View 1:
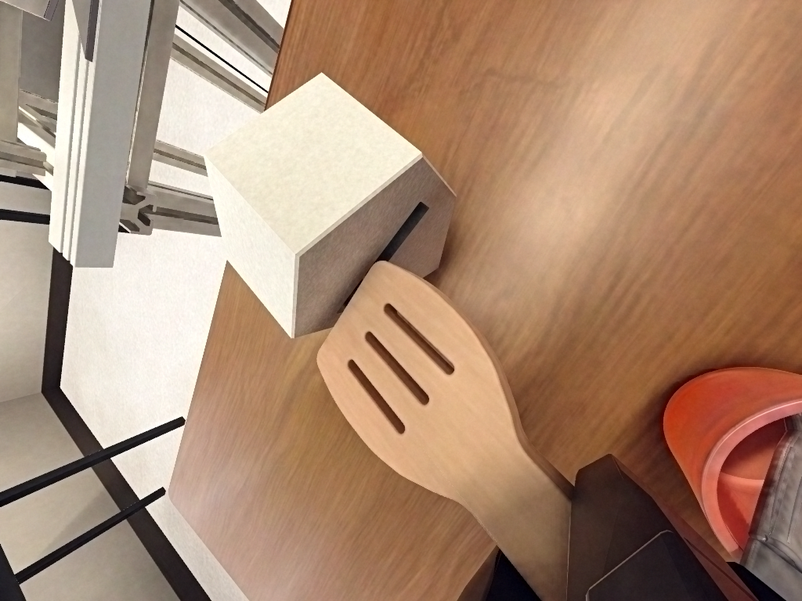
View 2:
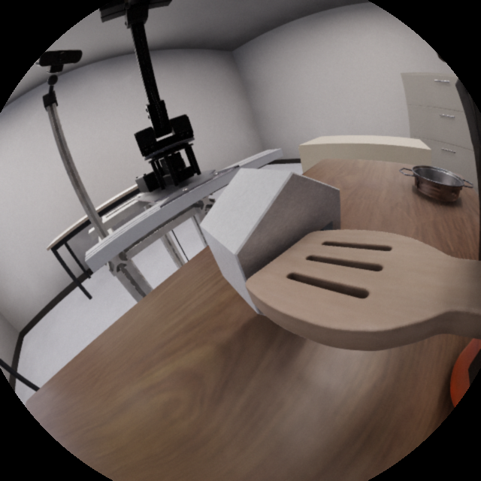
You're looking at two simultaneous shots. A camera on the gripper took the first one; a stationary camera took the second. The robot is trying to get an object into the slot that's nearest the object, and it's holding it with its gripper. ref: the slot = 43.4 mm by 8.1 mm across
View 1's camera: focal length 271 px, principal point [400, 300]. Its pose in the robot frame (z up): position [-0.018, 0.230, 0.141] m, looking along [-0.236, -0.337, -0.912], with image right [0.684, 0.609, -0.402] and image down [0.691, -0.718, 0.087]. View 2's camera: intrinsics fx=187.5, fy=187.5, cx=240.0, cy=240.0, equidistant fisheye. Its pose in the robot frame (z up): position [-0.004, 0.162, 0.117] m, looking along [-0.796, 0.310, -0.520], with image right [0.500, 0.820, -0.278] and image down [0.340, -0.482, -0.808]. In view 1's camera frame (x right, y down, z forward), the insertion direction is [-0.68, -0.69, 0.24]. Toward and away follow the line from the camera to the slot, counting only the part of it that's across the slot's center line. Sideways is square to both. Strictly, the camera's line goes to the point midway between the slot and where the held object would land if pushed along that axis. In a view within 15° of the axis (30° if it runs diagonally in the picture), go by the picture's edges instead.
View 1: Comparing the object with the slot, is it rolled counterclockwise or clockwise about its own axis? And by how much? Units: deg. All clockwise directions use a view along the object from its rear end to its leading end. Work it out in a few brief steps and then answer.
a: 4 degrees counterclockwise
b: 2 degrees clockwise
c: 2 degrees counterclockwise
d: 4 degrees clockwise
Across its leading end, its midline runs from [322, 355] to [383, 260]
Matched to the slot, that would run from [325, 354] to [381, 259]
So it's rolled about 4° clockwise
Answer: d
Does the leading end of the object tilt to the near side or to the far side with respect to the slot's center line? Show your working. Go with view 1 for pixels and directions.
If it were straight, the object would be seen about 71° from end-on
It's seen about 54° from end-on
Its rear end leans 71 - 54 = 17° to the near side, so its leading end points to the far side
Answer: Far side
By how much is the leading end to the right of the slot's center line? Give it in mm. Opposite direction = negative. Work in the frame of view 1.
-16.4
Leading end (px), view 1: [351, 310]
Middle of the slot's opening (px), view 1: [380, 263]
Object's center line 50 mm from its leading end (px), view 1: [480, 454]
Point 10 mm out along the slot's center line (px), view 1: [402, 284]
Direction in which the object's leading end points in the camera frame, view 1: [-0.64, -0.59, 0.50]
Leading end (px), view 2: [284, 261]
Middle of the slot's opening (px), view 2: [304, 250]
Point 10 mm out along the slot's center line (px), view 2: [322, 259]
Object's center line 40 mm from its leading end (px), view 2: [398, 283]
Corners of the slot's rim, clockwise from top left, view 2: [263, 270], [332, 220], [332, 234], [267, 285]
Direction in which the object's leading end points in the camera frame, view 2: [-0.52, -0.06, 0.85]
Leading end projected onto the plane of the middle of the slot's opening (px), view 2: [276, 256]
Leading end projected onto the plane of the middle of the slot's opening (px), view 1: [341, 299]
